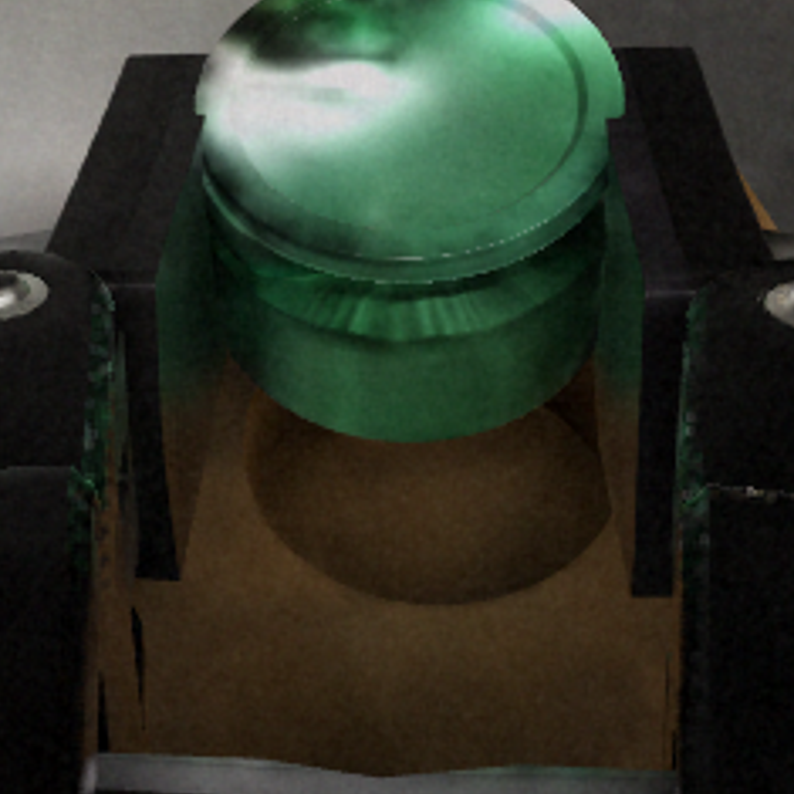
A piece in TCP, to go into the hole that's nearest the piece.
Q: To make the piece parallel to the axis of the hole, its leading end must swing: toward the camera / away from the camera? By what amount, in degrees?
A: Toward, 3.0°
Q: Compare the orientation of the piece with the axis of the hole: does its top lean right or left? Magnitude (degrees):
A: Left, 0.5°
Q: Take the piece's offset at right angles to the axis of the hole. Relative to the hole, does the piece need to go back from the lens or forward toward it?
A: Back from the lens, 2.2 mm.
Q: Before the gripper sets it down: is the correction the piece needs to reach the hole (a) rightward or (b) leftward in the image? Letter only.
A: a
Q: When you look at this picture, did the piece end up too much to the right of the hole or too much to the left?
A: left
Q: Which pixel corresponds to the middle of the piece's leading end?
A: (408, 276)
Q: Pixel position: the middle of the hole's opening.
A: (432, 437)
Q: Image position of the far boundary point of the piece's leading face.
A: (407, 130)
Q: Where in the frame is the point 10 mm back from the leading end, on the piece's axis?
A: (405, 189)
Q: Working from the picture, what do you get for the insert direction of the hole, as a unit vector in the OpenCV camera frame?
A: [0.09, 0.71, 0.70]
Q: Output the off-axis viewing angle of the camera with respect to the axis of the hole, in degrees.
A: 36.6°
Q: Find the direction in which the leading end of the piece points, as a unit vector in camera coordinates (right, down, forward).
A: [0.10, 0.67, 0.74]
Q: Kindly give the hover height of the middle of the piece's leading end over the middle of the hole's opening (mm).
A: 23.5 mm
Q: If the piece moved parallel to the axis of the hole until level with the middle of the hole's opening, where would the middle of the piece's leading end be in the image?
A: (413, 459)
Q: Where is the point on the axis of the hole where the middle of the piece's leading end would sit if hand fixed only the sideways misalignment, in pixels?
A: (430, 254)
